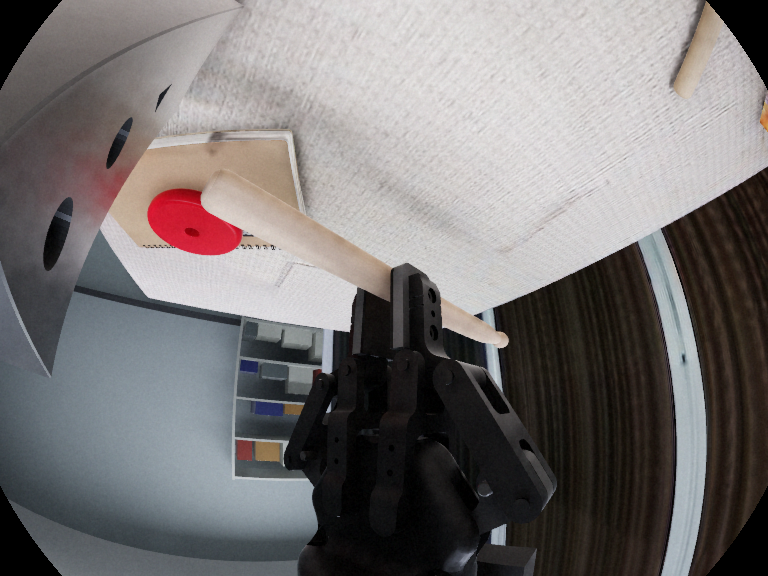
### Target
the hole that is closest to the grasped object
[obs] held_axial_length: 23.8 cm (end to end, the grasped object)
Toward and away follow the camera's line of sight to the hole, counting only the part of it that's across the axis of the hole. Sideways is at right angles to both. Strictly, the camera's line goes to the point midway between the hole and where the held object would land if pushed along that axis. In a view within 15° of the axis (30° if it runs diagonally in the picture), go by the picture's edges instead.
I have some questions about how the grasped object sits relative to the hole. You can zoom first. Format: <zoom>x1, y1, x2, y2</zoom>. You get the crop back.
<zoom>30, 0, 360, 330</zoom>
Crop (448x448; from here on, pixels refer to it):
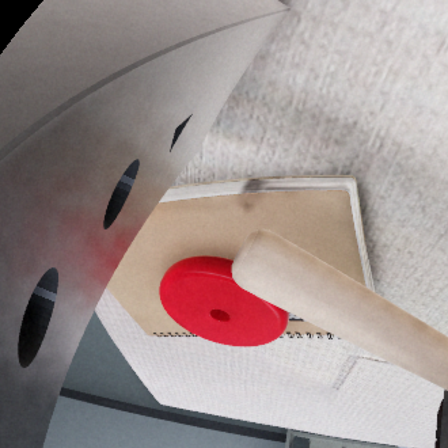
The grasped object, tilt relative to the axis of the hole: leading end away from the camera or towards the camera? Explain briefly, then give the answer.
Leading end at (239, 250)
50 mm back along its center line: (400, 335)
If it were straight, that would be at (401, 328)
The difference has a component of 3.2 px towards the camera
At about 1.79 px/mm, that's 3.2 / 1.79 = 1.8 mm
Its tail end leans asin(1.8 / 50) = 2° that way, so its leading end points away from the camera
=> Away
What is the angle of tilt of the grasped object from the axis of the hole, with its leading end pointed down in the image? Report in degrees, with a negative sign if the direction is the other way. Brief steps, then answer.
Leading end at (239, 250)
50 mm back along its center line: (400, 335)
If it were straight, that would be at (401, 328)
The difference has a component of 6.6 px down in the image
At about 3.54 px/mm, that's 6.6 / 3.54 = 1.9 mm
Its tail end leans asin(1.9 / 50) = 2° that way, so its leading end points up in the image
=> -2
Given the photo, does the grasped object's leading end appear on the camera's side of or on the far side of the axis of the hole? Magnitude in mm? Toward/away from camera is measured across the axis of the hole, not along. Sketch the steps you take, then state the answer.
Leading end at (239, 250), hole at (121, 194)
Gap along the axis ≈ 32.4 mm
Pushed straight in, it lands at (122, 195)
Its miss has a component of 1.8 px away from the camera
Scale that way ≈ 0.91 px/mm
Offset = 1.8 / 0.91 = 2.0 mm
=> Far side, 2.0 mm
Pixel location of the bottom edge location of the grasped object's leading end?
(227, 274)
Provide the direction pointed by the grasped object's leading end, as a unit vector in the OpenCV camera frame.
[-0.66, -0.33, -0.68]
